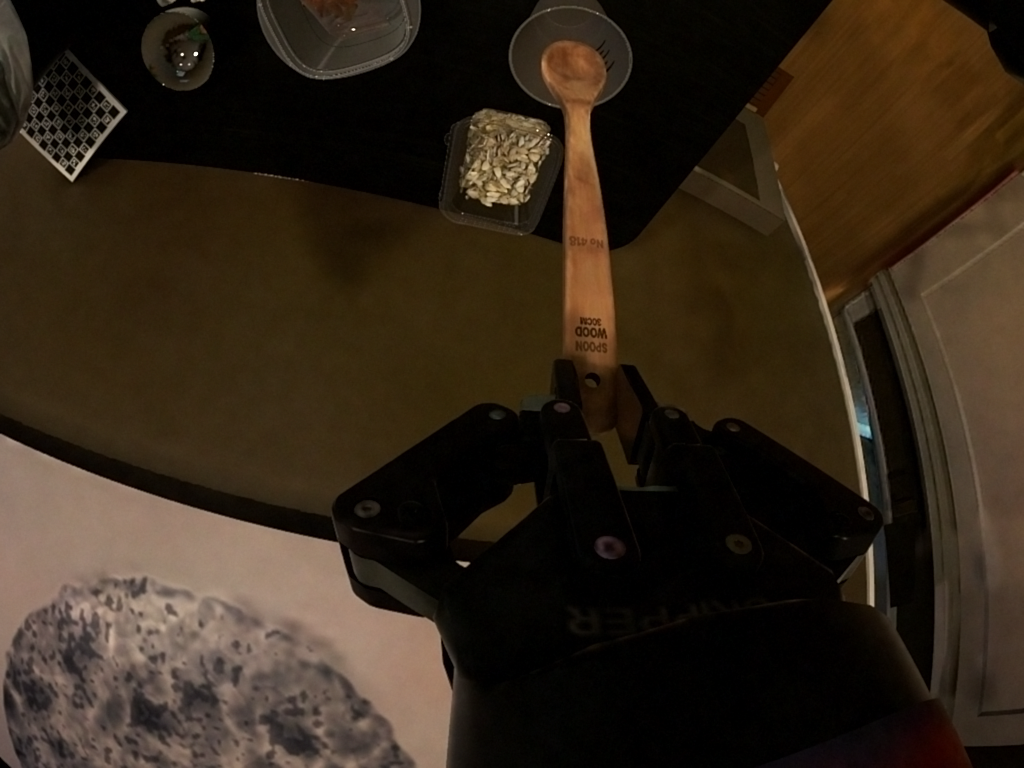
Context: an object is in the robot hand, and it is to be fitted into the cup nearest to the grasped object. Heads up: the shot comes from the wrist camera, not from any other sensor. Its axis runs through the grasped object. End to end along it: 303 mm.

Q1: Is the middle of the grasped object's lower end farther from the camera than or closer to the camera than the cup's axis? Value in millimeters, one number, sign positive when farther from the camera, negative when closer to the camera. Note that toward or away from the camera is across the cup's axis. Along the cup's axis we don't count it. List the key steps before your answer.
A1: Leading end at [571, 44], cup at [570, 60]
Gap along the axis ≈ 1.7 mm
Pushed straight in, it lands at [571, 43]
Its miss has a component of 17.4 px closer to the camera
Scale that way ≈ 1.08 px/mm
Offset = 17.4 / 1.08 = 16.1 mm
So: -16.1

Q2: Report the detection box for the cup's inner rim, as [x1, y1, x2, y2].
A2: [511, 8, 629, 107]

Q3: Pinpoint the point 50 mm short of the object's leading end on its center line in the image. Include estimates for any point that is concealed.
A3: [574, 71]

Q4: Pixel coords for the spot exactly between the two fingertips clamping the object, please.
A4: [590, 384]

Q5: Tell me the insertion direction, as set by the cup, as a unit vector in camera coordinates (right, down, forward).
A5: [0.09, -0.90, 0.42]

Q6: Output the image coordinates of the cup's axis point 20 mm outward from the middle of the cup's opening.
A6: [571, 70]

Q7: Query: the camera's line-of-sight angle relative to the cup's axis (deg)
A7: 23°

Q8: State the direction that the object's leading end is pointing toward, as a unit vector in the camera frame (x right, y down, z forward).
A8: [0.06, -0.93, 0.37]

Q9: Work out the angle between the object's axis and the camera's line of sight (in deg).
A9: 25°
